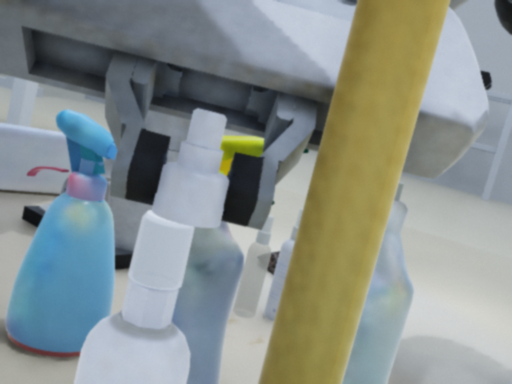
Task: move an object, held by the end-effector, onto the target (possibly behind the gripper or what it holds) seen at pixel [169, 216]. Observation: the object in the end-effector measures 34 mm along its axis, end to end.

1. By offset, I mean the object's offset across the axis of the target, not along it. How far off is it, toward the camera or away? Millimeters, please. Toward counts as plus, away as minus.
+8 mm
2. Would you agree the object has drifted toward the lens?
Yes
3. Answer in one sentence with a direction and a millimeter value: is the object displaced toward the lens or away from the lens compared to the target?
It is displaced 8 mm toward the lens.
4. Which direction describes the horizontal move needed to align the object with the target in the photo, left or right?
Left
